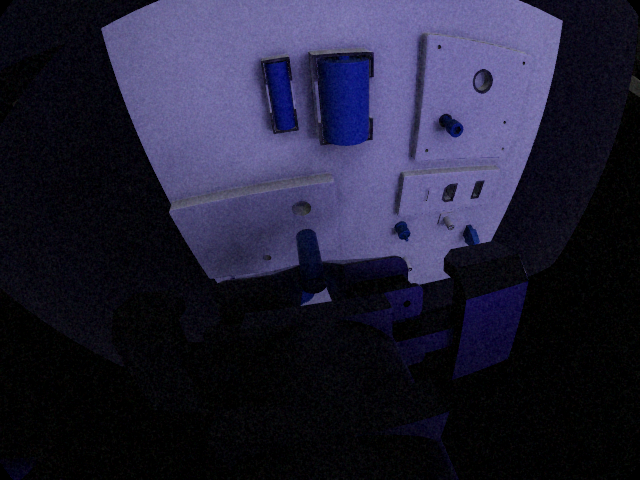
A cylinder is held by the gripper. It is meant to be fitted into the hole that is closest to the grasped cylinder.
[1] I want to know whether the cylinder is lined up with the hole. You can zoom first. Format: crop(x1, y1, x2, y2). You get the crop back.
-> crop(240, 180, 380, 320)
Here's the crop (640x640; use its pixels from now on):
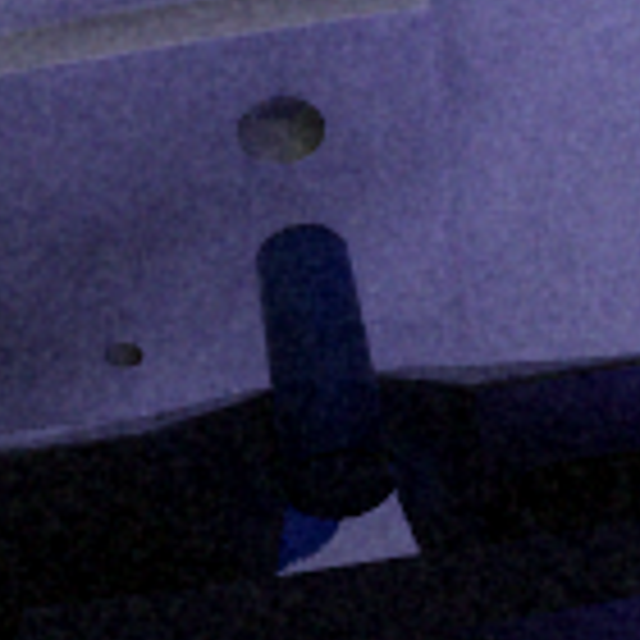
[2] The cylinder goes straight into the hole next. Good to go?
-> No. Swing the cylinder's back end 5 deg to the far side, pivoting on its leading end. Shift the cylinder 1 mm left and 2 mm to the far side. Then guide it straight in.
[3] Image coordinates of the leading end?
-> (302, 258)
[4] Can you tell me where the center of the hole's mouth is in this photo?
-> (280, 132)
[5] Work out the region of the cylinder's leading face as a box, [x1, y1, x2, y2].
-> [255, 222, 349, 293]
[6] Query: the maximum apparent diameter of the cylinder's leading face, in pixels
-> 95 px
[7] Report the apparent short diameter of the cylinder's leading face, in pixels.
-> 71 px
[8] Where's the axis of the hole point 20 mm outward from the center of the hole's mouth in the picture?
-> (290, 203)
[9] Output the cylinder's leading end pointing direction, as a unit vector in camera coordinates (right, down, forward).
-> [-0.14, -0.66, 0.73]
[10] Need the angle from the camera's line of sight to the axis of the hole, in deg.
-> 40 deg
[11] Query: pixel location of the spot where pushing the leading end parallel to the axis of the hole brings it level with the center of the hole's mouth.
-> (283, 122)
